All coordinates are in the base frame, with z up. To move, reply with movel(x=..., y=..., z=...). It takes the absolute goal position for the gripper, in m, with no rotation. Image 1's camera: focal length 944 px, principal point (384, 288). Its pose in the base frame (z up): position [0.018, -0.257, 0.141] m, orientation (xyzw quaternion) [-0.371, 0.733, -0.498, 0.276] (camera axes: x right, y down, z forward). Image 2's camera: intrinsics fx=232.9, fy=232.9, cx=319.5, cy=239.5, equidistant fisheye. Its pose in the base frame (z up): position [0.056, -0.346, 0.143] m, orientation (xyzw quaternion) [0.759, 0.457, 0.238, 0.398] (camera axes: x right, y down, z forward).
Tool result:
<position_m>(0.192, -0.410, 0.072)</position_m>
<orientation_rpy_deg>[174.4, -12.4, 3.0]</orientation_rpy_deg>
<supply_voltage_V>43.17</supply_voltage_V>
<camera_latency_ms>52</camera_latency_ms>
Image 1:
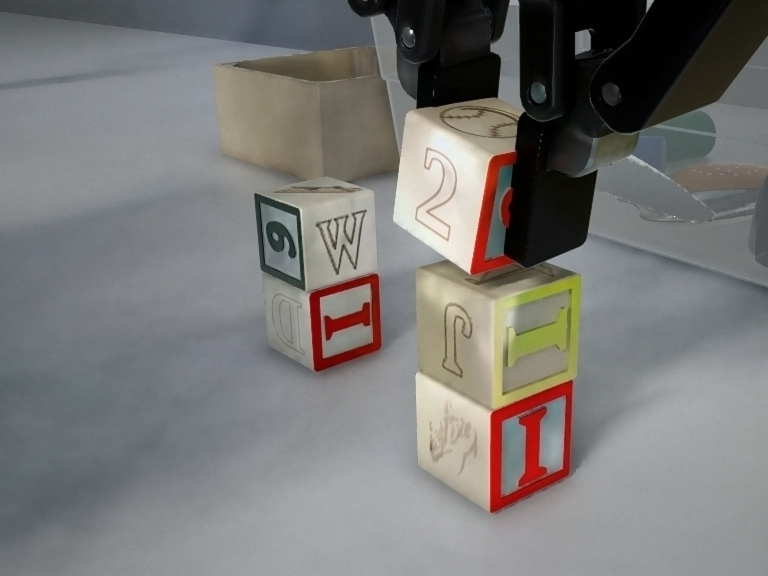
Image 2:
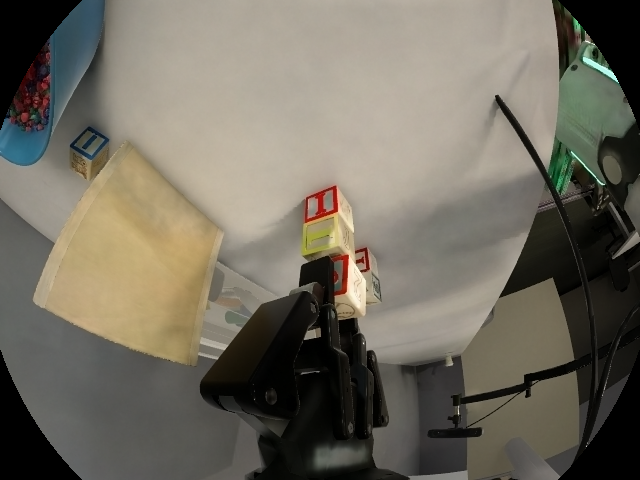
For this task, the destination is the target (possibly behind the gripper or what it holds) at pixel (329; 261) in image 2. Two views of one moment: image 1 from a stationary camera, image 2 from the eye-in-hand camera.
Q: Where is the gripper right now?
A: (0.192, -0.410, 0.072)
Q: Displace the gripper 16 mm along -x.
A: movel(x=0.176, y=-0.410, z=0.072)
